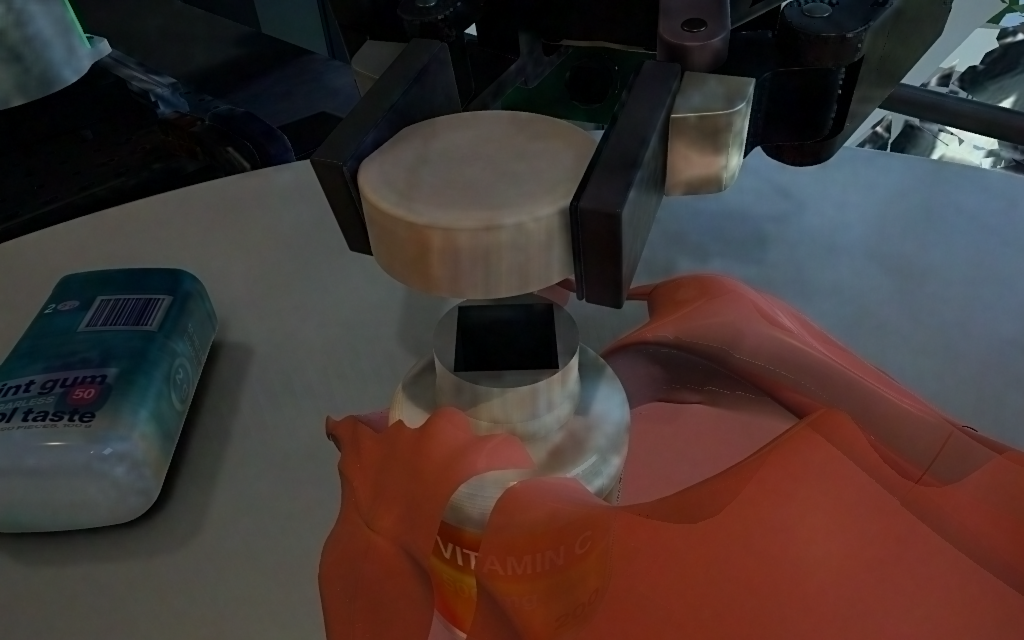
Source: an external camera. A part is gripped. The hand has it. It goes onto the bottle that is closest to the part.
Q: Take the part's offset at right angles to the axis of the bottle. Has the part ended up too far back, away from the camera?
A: No
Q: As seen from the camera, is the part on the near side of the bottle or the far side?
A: near
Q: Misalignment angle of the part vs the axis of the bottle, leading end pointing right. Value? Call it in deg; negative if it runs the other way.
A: 1
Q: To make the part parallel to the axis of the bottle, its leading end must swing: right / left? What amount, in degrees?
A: 1° left
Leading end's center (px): (487, 228)
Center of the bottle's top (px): (506, 335)
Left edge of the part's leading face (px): (371, 235)
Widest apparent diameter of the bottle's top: 147 px
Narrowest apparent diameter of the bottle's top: 97 px
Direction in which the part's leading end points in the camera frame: [0.04, 0.77, 0.63]
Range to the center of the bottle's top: 14.5 cm
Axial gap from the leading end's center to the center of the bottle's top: 32.5 mm
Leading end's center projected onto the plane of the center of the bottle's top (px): (495, 366)
